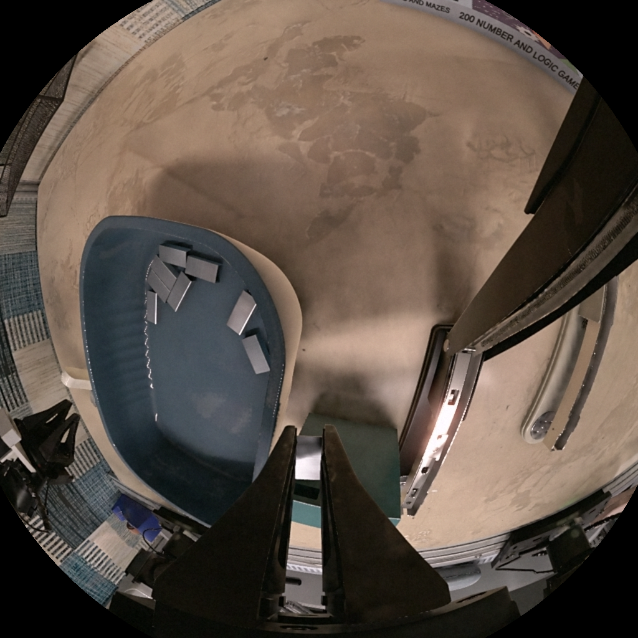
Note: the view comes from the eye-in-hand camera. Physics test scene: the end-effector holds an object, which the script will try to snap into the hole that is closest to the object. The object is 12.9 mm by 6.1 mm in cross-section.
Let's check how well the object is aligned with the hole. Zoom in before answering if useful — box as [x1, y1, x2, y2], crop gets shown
[240, 420, 350, 530]
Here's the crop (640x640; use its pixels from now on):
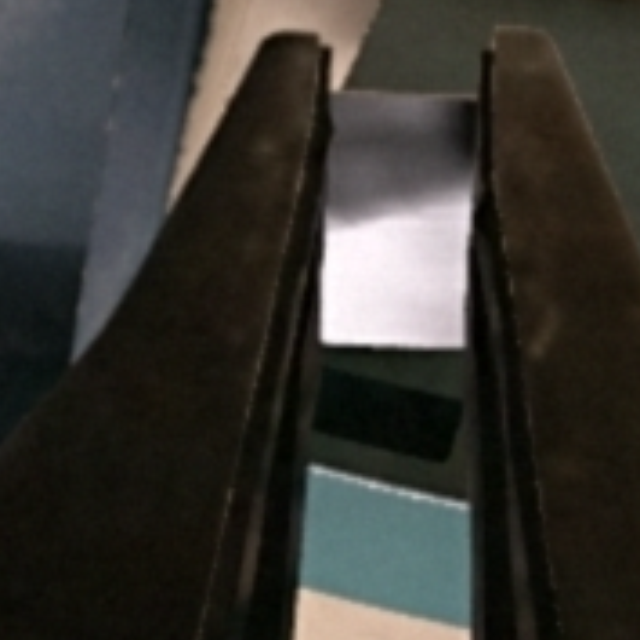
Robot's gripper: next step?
Tilt the object's tail end 4° to the right and 5° nearer to the camera, pivoting on its leading end. Twist it 13° clockwise, as seen from its tail end. Move the object 0.7 mm to the left. Then slide it straight in.
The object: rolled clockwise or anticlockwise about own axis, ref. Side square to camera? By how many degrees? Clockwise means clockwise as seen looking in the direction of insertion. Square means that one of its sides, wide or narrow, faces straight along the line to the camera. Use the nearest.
1° anticlockwise
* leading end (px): x=398, y=318
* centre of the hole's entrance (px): x=376, y=413
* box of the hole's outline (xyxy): [285, 362, 466, 465]
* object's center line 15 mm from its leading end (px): x=404, y=188
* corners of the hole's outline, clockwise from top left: x=310, y=362, x=466, y=401, x=447, y=465, x=285, y=423
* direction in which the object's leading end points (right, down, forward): [-0.05, 0.98, 0.18]
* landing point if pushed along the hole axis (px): x=384, y=413
